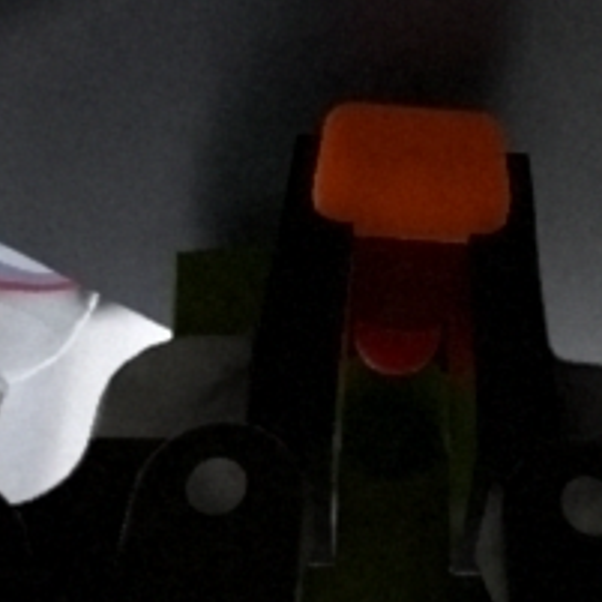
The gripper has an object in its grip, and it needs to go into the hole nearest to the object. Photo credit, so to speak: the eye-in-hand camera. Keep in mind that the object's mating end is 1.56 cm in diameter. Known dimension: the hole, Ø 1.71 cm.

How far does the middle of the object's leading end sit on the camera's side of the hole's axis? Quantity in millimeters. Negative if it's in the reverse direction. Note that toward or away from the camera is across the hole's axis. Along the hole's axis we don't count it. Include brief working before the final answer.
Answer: Leading end at (394, 361), hole at (391, 410)
Gap along the axis ≈ 8.2 mm
Pushed straight in, it lands at (391, 387)
Its miss has a component of 22.4 px further from the camera
Scale that way ≈ 7.7 px/mm
Offset = 22.4 / 7.7 = 2.9 mm
Answer: -2.9
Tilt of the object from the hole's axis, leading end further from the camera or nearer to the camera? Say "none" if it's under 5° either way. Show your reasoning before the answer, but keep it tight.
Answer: If it were straight, the object would be seen about 23° from end-on
It's seen about 45° from end-on
Its tail end leans 45 - 23 = 22° further from the camera, so its leading end points nearer to the camera
Answer: Nearer
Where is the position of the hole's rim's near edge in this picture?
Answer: (383, 479)
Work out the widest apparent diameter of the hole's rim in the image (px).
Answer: 138
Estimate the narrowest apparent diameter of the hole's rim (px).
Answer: 132
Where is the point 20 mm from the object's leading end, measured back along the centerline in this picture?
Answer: (407, 226)
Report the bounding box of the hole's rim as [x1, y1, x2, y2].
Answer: [321, 346, 459, 479]
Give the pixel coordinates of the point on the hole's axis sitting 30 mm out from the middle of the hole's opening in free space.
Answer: (403, 301)
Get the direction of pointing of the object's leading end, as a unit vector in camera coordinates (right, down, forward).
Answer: [-0.09, 0.82, 0.57]
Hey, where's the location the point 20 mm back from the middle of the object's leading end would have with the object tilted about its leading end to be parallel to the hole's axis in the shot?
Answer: (402, 282)
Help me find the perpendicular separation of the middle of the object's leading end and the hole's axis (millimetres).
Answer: 2.9
